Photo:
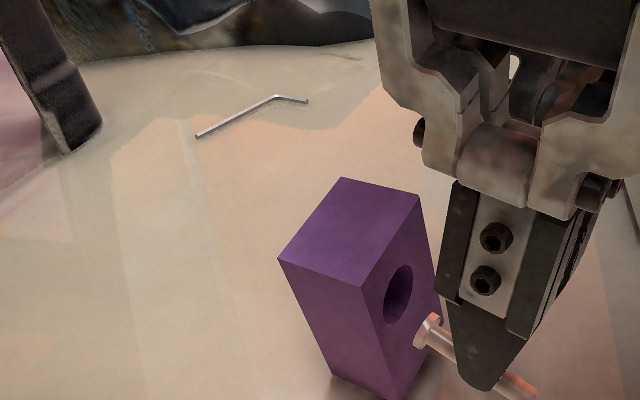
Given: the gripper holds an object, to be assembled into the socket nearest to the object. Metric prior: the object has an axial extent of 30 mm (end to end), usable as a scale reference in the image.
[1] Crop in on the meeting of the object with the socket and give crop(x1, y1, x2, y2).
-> crop(350, 160, 590, 400)
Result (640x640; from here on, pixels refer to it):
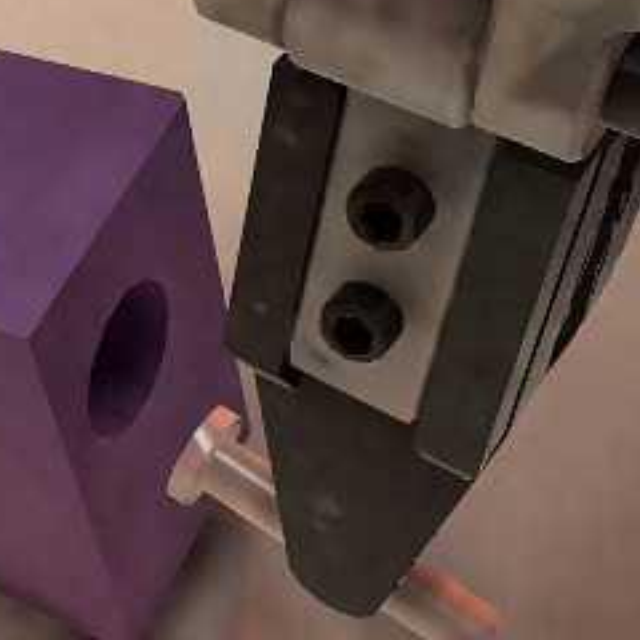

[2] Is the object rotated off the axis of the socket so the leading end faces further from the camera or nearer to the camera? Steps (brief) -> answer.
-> If it were straight, the object would be seen about 70° from end-on
It's seen about 79° from end-on
Its back end leans 79 - 70 = 9° further from the camera, so its leading end points nearer to the camera
Final answer: Nearer

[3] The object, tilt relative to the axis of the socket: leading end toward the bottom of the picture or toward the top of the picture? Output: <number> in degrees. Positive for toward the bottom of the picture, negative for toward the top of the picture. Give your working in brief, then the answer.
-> Leading end at (196, 449)
20 mm back along its center line: (385, 574)
If it were straight, that would be at (401, 526)
The difference has a component of 51.8 px toward the bottom of the picture
At about 11.38 px/mm, that's 51.8 / 11.38 = 4.6 mm
Its back end leans asin(4.6 / 20) = 13° that way, so its leading end points toward the top of the picture
Final answer: -13

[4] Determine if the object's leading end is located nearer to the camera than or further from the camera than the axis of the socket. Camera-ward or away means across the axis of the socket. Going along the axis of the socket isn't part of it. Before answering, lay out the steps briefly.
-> Leading end at (196, 449), socket at (129, 358)
Gap along the axis ≈ 6.0 mm
Pushed straight in, it lands at (140, 429)
Its miss has a component of 32.0 px further from the camera
Scale that way ≈ 4.05 px/mm
Offset = 32.0 / 4.05 = 7.9 mm
Final answer: Further

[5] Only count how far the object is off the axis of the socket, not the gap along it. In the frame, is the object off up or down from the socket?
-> down

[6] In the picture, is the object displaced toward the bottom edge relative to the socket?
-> Yes
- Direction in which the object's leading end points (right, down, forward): [-0.77, -0.46, 0.44]
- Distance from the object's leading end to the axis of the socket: 9.9 mm
